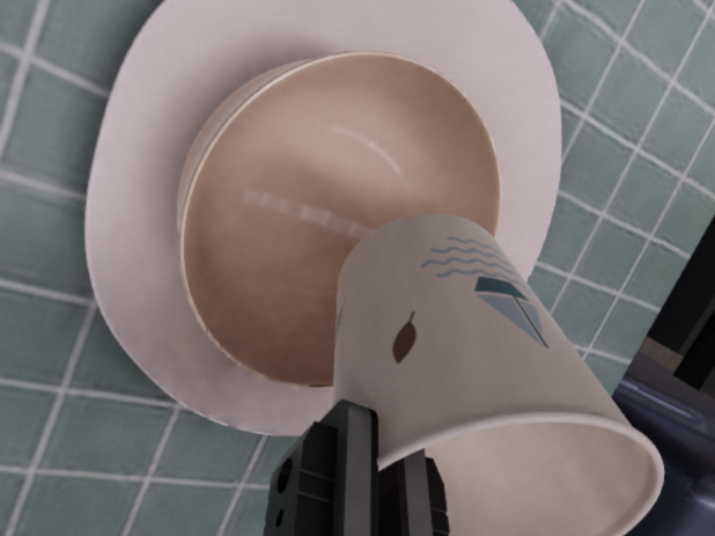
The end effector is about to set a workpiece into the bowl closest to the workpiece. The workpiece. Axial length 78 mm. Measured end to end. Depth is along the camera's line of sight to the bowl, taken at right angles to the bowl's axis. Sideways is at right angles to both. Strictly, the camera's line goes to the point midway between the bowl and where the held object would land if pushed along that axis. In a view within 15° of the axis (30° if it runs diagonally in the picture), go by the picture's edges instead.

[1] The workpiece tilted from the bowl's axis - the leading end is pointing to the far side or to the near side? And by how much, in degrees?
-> far side, 2 degrees
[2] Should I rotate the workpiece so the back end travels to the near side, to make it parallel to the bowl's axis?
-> no
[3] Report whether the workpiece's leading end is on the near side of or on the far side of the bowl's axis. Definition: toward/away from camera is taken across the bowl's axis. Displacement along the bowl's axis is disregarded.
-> far side
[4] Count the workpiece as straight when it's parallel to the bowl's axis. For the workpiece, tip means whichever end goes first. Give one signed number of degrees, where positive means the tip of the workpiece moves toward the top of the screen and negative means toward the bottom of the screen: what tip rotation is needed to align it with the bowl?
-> -24
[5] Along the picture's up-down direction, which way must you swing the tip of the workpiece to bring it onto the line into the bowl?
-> Downward
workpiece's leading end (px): (419, 277)
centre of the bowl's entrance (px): (358, 235)
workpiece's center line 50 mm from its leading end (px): (460, 411)
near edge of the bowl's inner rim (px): (223, 131)
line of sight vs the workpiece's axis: 44 degrees
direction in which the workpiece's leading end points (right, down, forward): [-0.11, -0.63, 0.77]
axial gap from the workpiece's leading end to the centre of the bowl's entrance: 23 mm
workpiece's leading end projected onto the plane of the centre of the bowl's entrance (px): (384, 250)
